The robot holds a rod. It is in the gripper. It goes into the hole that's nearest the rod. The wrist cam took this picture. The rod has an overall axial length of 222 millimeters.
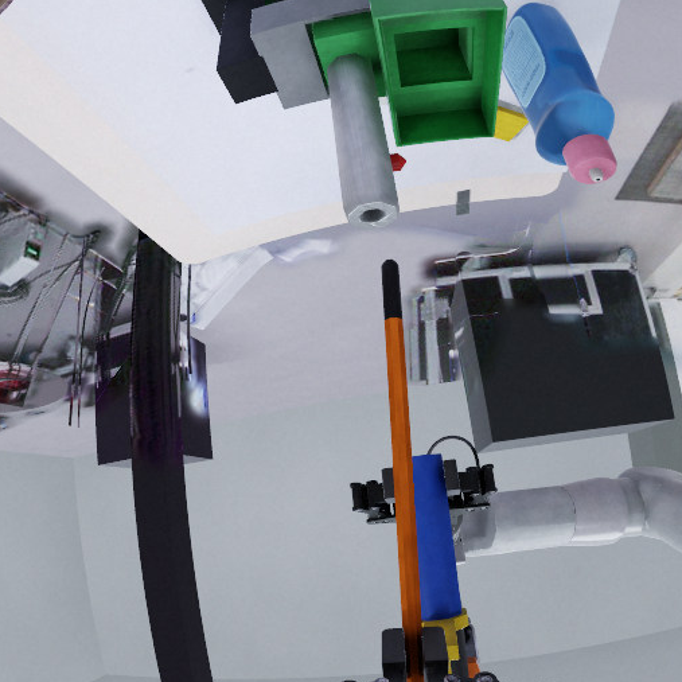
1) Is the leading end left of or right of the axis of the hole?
right

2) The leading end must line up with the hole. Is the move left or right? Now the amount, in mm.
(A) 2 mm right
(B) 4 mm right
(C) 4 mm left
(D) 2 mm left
C

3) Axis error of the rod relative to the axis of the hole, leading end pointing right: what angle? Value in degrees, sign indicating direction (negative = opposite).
4
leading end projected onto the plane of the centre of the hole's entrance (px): [380, 208]
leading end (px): [389, 261]

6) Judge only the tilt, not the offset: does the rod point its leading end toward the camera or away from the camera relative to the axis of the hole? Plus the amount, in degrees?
3° away

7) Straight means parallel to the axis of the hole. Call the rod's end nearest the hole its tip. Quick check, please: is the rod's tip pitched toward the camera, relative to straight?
No
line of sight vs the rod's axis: 58°

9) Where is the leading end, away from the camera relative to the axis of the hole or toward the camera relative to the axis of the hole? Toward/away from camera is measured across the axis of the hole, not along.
toward

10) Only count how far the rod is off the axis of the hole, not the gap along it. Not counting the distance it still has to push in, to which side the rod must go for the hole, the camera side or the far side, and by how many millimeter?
To the far side, 6 mm.
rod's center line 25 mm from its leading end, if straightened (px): [398, 316]
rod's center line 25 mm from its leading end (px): [393, 315]
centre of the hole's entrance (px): [373, 216]
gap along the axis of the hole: 28 mm
